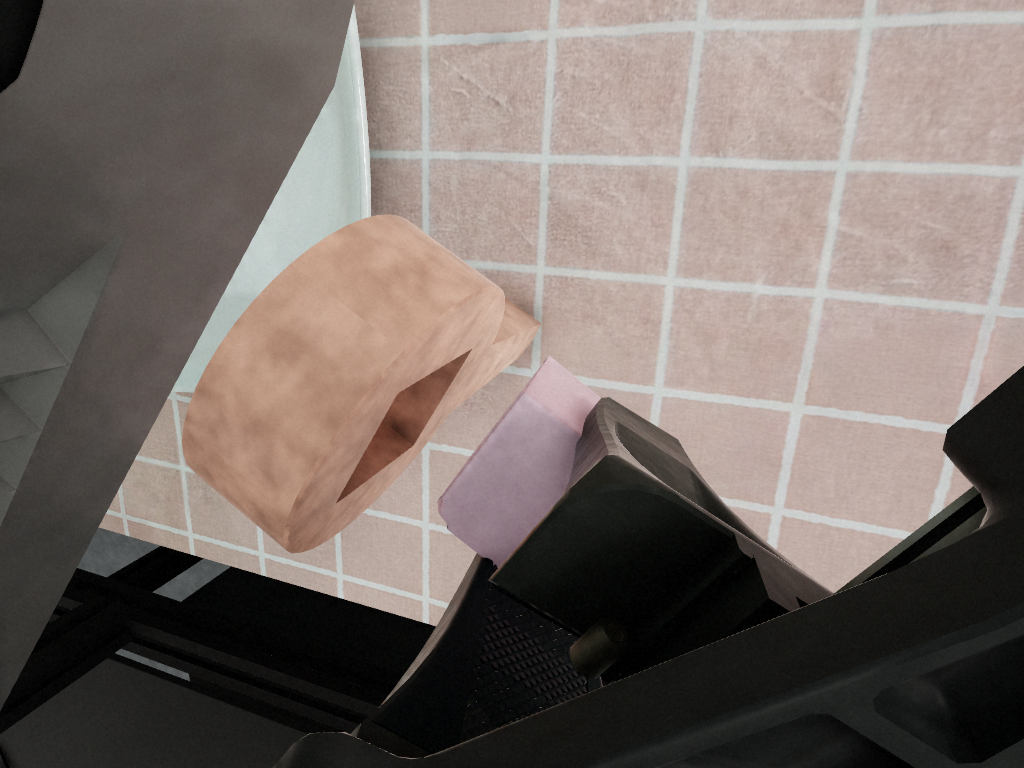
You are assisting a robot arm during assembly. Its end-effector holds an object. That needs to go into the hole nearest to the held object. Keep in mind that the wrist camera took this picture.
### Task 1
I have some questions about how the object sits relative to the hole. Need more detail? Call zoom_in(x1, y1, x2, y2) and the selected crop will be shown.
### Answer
zoom_in(250, 180, 660, 590)
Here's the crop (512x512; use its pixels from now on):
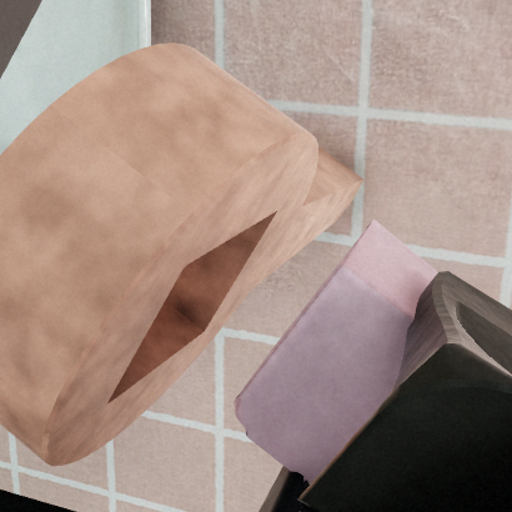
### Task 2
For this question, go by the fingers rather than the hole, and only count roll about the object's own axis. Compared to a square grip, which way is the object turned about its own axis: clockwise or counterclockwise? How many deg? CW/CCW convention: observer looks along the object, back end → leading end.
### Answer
9° clockwise
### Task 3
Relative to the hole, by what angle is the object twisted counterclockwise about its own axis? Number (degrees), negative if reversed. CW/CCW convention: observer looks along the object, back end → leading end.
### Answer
-10
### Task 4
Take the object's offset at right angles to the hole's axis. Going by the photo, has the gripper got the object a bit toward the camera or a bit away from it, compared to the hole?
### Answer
A bit toward the camera, 16.9 mm.
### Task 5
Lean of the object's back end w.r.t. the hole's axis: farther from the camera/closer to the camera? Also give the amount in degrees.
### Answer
7° farther
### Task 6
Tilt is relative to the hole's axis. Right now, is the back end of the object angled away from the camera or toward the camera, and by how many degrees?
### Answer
Away from the camera, 7 degrees
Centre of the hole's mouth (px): (196, 302)
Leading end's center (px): (303, 310)
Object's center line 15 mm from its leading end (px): (368, 360)
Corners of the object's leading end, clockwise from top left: (373, 218), (347, 256), (221, 418), (271, 350)
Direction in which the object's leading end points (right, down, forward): [-0.79, -0.61, 0.01]
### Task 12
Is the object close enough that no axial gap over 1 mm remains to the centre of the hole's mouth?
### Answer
No
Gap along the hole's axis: 20.2 mm
